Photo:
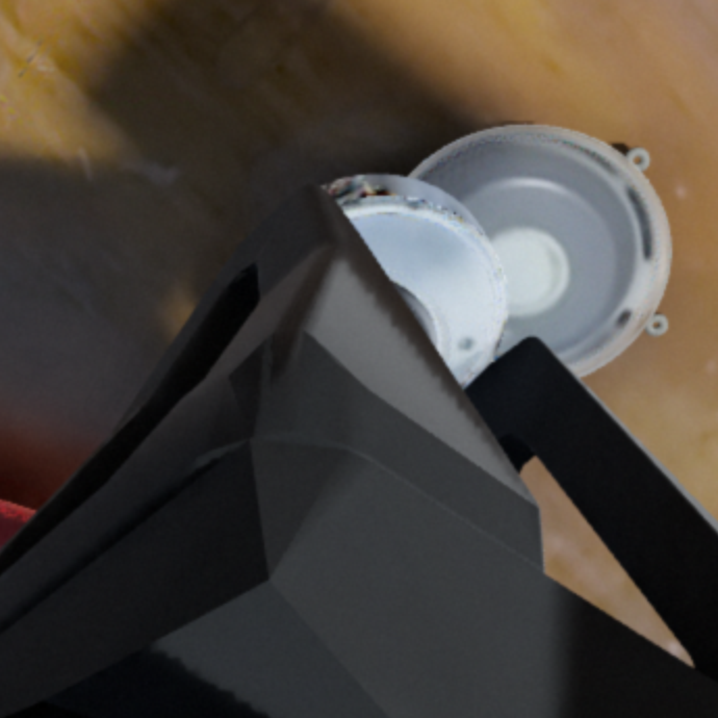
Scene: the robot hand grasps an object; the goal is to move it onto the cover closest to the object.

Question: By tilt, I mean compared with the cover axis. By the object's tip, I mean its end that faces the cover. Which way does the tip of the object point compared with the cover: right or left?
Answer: Left
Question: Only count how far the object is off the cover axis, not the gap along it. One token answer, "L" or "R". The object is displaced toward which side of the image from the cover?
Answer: L
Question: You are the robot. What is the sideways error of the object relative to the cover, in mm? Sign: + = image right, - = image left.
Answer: -20.5 mm
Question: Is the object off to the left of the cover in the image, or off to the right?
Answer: It's off to the left.
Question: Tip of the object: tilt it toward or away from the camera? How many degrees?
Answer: Away, 4°
